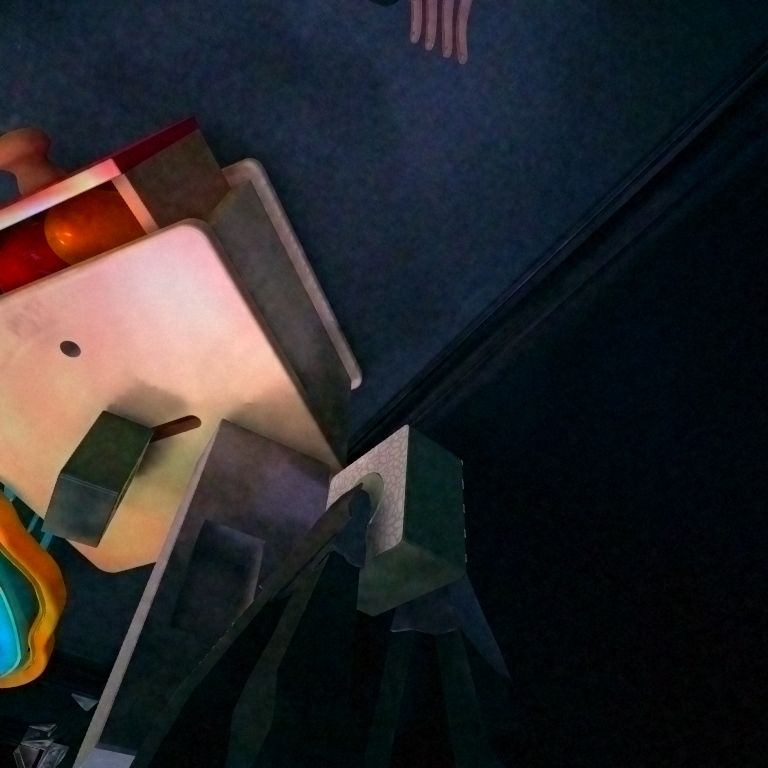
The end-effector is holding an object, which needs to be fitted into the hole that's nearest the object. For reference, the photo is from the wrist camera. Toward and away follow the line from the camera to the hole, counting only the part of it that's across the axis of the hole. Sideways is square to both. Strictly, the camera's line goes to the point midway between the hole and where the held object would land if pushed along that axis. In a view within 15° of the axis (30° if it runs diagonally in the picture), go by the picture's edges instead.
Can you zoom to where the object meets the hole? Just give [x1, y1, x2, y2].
[90, 318, 540, 768]
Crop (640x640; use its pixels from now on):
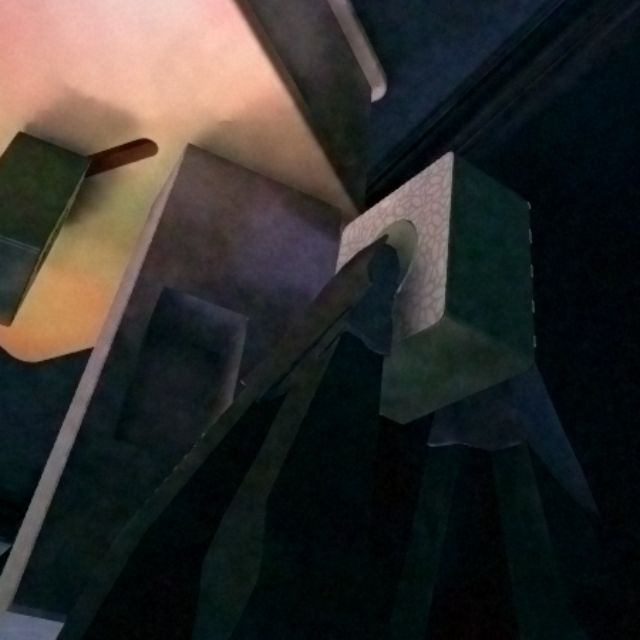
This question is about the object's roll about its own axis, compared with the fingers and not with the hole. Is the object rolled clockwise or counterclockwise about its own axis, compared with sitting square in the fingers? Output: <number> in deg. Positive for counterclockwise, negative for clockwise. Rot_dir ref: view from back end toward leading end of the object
1
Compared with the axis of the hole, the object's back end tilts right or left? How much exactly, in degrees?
12 degrees right
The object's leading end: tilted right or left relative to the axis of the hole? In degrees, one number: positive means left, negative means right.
12
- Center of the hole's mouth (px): [187, 370]
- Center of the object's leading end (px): [369, 321]
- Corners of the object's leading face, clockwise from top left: [343, 228], [415, 267], [399, 427], [312, 389]
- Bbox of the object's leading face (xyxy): [312, 228, 415, 427]
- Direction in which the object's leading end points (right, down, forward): [-0.64, 0.53, 0.56]
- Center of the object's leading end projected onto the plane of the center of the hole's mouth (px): [291, 407]
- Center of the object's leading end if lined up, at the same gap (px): [257, 276]
